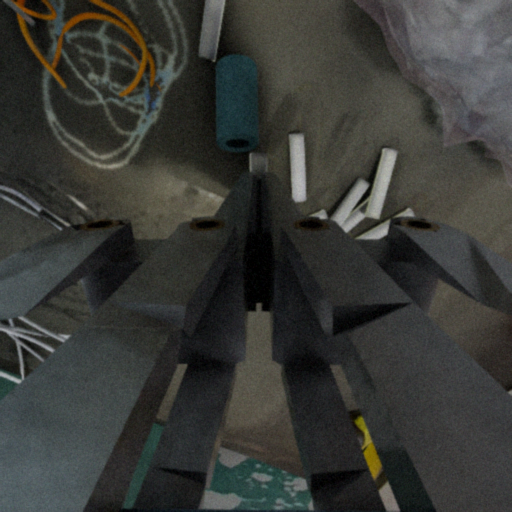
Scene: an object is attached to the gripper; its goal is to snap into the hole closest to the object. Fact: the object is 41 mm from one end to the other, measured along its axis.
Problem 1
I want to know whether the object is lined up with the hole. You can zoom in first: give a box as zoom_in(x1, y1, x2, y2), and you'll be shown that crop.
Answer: zoom_in(210, 100, 310, 200)
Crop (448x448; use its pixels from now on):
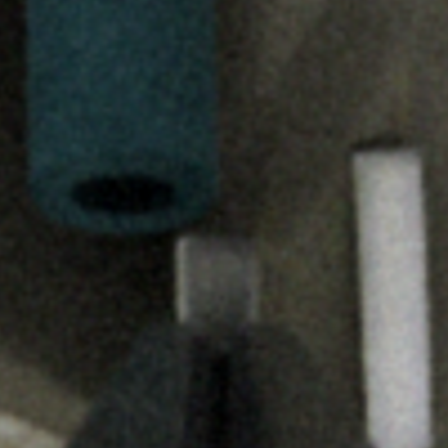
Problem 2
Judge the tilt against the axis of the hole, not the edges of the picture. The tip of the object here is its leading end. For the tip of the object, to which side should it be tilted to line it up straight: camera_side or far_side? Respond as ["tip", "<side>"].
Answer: ["tip", "far_side"]
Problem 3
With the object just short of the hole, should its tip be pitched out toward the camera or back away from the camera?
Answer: Back away from the camera
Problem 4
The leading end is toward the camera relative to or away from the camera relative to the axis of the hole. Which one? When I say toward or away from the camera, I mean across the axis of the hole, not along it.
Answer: away
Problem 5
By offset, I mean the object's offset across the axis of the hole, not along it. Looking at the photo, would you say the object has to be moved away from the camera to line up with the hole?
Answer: No
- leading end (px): (217, 236)
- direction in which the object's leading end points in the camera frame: [-0.01, -0.96, -0.28]
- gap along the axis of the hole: 3.5 mm
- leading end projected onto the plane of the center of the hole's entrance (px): (216, 201)
